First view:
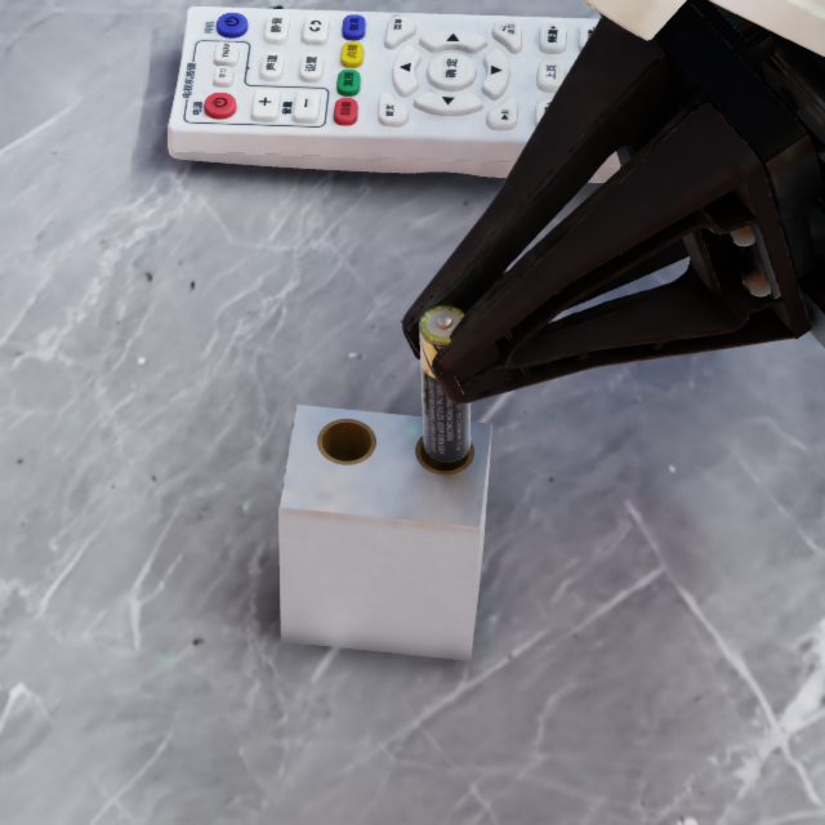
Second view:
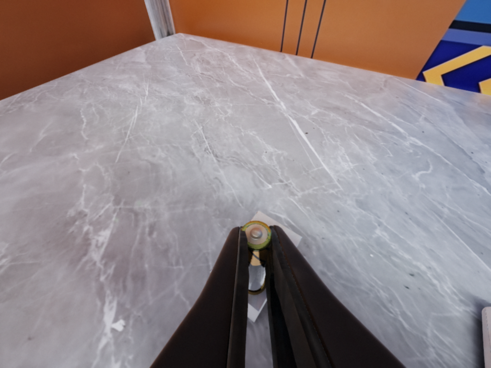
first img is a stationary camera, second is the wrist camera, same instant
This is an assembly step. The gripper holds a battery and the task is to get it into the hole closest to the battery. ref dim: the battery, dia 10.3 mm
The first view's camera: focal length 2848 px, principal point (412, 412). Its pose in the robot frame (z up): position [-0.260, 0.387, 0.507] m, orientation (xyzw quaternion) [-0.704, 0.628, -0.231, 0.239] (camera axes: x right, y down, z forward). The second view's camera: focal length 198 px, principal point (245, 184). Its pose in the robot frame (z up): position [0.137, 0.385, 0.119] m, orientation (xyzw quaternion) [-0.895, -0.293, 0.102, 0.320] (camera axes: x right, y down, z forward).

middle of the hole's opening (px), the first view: (444, 451)
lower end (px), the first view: (447, 445)
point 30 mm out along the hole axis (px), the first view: (449, 363)
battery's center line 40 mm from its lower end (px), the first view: (444, 332)
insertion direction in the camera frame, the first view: [-0.03, 0.63, 0.78]
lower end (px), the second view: (253, 279)
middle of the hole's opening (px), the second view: (253, 279)
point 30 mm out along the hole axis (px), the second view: (256, 258)
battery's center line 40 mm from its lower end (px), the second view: (255, 238)
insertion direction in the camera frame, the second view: [0.00, 0.63, 0.77]
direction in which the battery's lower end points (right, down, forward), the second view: [0.01, 0.68, 0.73]
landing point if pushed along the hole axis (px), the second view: (253, 280)
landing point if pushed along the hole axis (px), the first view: (446, 451)
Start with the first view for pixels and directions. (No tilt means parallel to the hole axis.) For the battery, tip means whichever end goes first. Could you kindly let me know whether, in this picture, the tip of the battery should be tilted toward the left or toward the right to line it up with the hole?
The tip should be tilted toward the left.
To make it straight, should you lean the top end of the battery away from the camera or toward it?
away
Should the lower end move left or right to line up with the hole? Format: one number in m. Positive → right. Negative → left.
-0.0004
